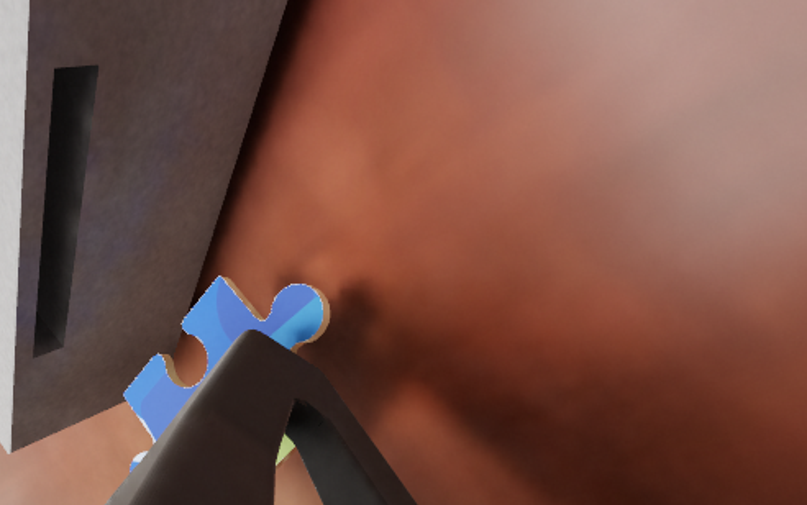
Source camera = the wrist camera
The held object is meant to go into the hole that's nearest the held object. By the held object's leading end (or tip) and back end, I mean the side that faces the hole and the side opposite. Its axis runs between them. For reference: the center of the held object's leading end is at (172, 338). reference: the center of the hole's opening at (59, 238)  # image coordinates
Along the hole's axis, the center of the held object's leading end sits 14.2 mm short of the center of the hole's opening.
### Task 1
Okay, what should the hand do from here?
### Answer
Tilt the held object's back end 3.5° right, pivoting on its leading end. Turn it 26.8° counterclockwise, as seen from its back end. Move the held object 3.3 mm left and 21.1 mm to the near side. Then push it straight in.
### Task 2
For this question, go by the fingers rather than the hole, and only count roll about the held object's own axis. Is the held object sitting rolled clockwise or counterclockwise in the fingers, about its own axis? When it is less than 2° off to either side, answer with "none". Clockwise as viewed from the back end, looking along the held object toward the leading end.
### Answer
Clockwise
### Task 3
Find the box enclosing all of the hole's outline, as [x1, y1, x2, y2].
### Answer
[32, 64, 99, 358]
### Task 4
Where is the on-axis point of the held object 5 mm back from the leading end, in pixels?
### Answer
(188, 358)
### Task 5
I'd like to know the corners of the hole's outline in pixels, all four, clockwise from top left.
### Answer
(54, 68), (99, 64), (63, 347), (32, 358)
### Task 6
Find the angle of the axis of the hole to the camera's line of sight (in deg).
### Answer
50.3°
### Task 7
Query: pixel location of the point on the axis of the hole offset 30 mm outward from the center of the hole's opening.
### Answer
(177, 377)
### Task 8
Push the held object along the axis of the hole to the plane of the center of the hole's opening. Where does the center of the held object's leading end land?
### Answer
(126, 285)
